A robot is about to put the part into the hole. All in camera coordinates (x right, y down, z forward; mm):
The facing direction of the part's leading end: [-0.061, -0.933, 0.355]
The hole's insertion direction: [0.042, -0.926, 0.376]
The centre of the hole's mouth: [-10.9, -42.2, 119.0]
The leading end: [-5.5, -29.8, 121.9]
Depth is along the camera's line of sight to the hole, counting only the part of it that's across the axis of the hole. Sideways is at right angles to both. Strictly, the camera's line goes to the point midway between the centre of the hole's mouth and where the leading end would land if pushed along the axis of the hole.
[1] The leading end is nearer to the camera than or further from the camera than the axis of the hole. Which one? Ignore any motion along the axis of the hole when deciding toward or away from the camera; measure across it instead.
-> further
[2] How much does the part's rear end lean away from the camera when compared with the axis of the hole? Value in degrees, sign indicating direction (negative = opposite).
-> +1
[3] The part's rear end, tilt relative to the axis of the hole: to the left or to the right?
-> right
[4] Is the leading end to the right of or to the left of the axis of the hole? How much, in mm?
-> 6.7 mm right
